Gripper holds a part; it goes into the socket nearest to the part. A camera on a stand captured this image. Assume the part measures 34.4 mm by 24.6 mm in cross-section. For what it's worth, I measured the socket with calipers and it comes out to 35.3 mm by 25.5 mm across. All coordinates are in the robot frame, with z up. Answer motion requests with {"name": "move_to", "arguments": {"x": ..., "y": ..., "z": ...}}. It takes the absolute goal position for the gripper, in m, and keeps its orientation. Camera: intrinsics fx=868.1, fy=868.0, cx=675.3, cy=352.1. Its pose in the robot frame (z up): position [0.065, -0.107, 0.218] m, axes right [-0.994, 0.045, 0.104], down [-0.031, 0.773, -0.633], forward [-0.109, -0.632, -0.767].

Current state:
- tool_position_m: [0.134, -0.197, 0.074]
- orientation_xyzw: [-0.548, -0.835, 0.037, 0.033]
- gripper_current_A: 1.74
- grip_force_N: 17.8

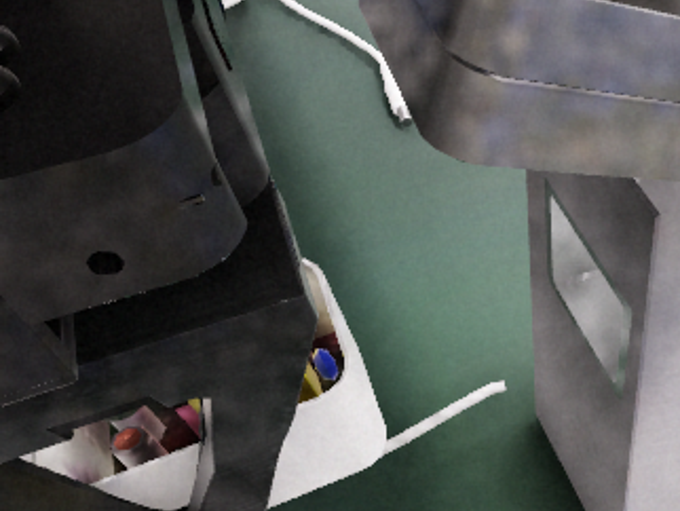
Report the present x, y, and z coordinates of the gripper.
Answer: [0.134, -0.197, 0.074]
